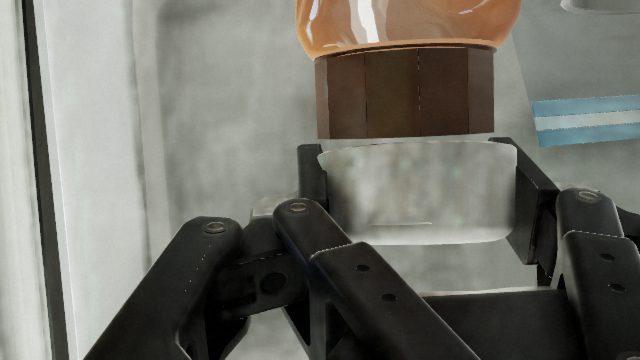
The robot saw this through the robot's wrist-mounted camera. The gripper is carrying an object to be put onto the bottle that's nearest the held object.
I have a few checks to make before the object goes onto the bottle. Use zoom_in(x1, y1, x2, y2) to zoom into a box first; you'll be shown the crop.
zoom_in(210, 0, 540, 330)
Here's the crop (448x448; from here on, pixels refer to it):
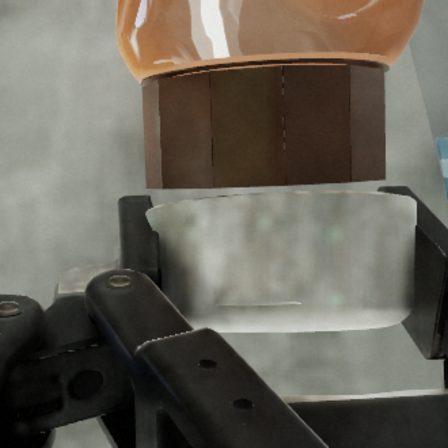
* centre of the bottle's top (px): [263, 184]
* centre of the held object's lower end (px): [276, 208]
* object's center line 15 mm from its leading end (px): [279, 281]
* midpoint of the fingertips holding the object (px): [259, 222]
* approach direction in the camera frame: [-0.04, -0.99, -0.11]
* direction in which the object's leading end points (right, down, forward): [-0.02, -1.00, 0.06]
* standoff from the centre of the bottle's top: 5.1 mm
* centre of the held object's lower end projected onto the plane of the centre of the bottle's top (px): [276, 183]

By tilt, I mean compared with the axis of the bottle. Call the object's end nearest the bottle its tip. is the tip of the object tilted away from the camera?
yes

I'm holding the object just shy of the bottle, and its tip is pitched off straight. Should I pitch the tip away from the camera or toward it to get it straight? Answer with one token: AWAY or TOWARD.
TOWARD

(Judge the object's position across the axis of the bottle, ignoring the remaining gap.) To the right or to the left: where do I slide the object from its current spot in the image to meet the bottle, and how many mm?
To the left, 2.5 mm

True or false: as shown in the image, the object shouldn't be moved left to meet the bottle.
False

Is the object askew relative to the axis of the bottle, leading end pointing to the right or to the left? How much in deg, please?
0°
